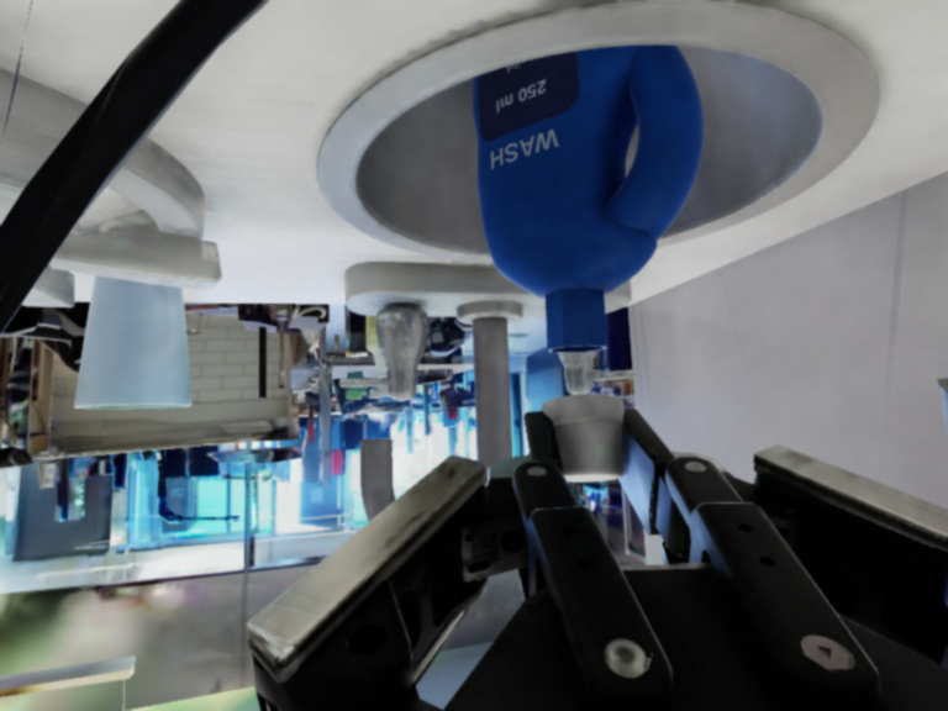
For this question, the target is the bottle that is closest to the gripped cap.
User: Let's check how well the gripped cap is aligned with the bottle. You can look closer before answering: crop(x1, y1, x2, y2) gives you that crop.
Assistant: crop(450, 300, 680, 530)
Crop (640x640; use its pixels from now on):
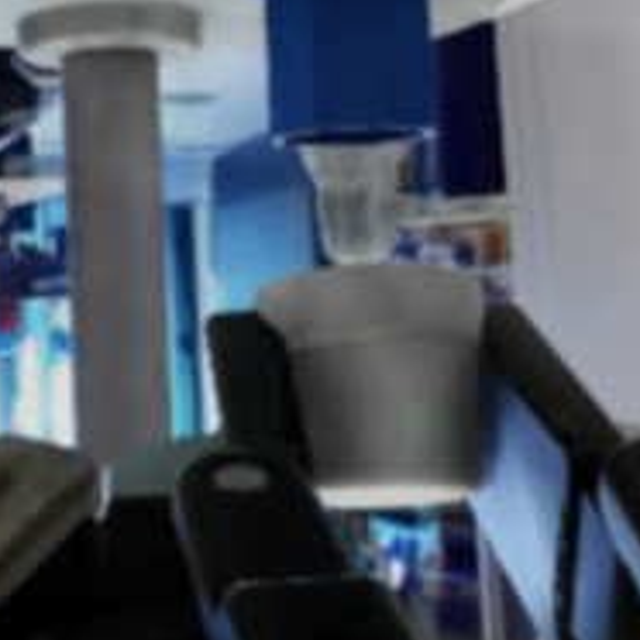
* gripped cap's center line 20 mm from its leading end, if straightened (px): (375,470)
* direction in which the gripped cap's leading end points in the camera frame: [-0.01, -0.94, 0.33]
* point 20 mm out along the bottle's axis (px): (363,308)
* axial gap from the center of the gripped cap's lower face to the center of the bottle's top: 18.1 mm
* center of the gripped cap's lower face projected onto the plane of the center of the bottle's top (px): (355,132)

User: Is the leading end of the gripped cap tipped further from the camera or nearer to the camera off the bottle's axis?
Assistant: further

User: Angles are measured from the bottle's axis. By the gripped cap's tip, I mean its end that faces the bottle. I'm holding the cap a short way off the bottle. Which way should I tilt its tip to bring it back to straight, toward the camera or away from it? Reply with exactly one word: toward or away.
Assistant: toward
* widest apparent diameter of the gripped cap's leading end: 229 px
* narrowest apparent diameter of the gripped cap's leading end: 54 px
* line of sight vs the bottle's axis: 83 deg
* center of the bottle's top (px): (353,138)

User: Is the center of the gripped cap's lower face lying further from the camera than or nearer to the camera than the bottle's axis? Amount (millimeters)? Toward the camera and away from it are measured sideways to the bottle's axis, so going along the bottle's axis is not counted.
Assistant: Can't tell exactly from this view: somewhere between 18.0 mm nearer and 3.0 mm nearer. I'd look again from closer, or from another side.
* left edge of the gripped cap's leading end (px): (252,297)
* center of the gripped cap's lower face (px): (365,290)
